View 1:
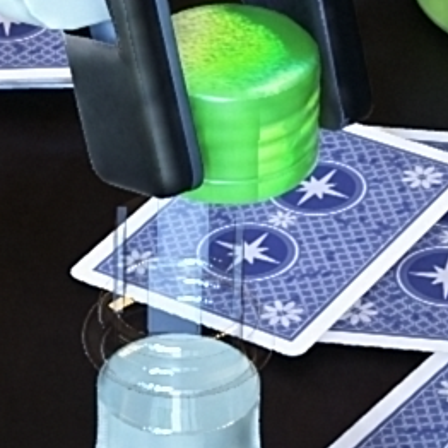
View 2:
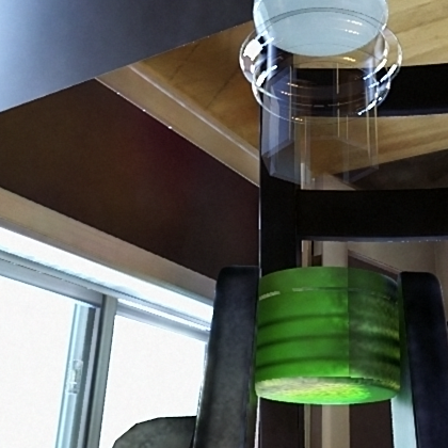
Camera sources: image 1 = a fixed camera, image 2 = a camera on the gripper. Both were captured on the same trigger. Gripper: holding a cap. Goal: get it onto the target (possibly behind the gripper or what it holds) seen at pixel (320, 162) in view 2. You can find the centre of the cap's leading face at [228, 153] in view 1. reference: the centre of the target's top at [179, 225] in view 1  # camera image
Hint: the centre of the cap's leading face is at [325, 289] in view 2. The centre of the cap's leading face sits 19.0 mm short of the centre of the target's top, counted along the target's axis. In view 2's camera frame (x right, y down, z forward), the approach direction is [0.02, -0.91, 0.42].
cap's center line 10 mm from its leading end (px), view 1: [228, 94]
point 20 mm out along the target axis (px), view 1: [180, 112]
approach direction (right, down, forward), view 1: [0.01, 0.75, 0.66]
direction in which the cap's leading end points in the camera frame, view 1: [0.02, 0.76, 0.65]
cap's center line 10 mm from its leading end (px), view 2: [325, 347]
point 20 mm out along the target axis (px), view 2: [321, 276]
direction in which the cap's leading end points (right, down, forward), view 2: [0.02, -0.90, 0.43]
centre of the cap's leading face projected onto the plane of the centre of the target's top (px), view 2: [324, 189]
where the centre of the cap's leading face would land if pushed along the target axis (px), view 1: [225, 261]
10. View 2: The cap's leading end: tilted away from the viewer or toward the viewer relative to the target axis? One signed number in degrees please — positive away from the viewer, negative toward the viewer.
+1
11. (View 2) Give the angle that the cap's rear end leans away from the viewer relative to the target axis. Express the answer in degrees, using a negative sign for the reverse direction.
-1
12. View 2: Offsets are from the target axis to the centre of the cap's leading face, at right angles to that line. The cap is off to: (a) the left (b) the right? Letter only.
b
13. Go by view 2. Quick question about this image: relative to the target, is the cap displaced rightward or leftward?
It's displaced rightward.
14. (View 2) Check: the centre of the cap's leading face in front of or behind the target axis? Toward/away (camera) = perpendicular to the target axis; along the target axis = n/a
behind
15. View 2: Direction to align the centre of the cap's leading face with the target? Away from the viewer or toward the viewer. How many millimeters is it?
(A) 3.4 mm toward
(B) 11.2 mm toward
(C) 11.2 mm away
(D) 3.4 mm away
B
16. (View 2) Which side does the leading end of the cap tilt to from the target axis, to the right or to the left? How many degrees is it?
0°
